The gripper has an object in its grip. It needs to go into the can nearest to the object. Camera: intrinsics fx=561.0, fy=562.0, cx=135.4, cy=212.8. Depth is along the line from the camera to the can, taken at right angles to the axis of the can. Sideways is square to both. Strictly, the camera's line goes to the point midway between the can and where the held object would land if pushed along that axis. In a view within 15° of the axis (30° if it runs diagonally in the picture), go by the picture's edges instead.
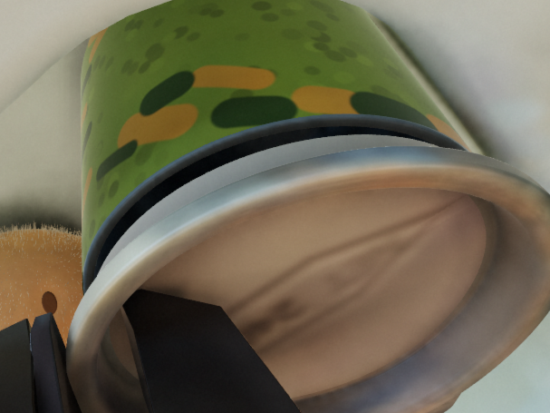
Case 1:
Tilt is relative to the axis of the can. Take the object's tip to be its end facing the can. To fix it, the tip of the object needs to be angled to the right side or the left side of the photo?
It needs to be angled to the right side.

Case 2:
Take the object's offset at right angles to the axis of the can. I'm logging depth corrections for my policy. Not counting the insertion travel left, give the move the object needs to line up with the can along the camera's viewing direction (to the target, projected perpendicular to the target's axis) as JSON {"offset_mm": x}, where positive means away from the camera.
{"offset_mm": 5}
